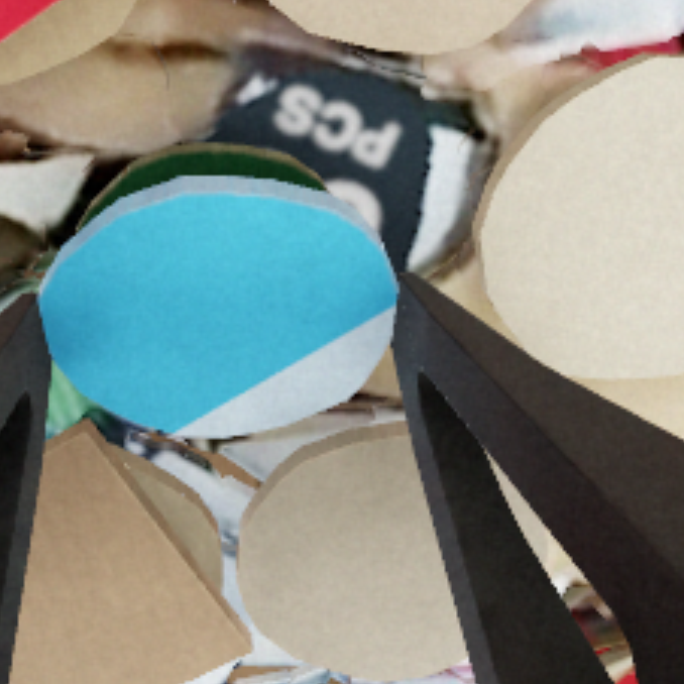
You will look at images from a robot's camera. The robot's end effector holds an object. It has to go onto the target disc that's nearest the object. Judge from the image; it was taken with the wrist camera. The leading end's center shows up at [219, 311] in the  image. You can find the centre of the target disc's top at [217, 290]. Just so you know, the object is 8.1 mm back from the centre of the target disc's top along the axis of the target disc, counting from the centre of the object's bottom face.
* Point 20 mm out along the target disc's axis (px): [221, 358]
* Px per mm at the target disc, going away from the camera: 5.2
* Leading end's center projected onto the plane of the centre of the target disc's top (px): [217, 286]

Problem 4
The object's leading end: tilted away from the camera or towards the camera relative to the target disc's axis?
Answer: Towards

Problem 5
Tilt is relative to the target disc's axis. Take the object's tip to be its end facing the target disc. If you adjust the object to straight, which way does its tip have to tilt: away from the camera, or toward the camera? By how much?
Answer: Away from the camera, 16 degrees

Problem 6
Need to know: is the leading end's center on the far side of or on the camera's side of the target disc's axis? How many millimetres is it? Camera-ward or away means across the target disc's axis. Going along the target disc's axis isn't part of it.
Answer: Camera's side, 0.7 mm
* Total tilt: 16°
